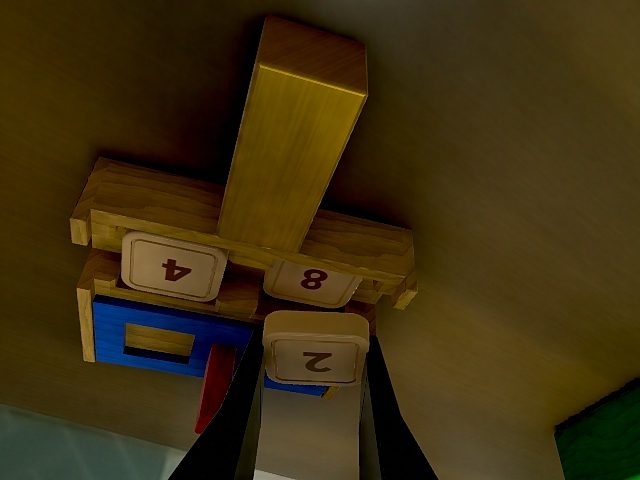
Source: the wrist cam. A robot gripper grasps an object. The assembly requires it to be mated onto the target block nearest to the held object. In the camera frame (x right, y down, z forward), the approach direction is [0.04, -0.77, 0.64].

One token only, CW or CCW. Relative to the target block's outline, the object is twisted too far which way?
CCW
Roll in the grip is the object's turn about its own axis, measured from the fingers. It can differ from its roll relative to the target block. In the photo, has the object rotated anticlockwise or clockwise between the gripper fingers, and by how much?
It has rotated 2° anticlockwise between the fingers.
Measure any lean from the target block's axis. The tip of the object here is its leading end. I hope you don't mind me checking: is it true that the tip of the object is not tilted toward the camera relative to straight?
Yes
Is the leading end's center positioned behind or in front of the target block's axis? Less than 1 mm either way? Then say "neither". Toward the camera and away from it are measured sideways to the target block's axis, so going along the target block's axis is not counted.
neither
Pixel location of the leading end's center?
(316, 338)
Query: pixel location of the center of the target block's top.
(313, 280)
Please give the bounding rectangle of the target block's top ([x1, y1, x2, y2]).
[259, 242, 374, 312]
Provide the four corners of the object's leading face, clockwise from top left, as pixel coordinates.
(263, 308), (370, 312), (363, 364), (270, 360)
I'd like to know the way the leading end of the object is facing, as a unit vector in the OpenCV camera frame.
[0.04, -0.75, 0.66]
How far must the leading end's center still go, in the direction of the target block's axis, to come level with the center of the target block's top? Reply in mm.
20 mm
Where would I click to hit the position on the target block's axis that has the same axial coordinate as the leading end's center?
(310, 337)
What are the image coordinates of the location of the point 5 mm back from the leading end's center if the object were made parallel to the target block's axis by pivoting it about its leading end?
(316, 354)
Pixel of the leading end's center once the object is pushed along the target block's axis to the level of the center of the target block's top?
(319, 281)
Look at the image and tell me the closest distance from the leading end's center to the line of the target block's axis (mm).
2 mm
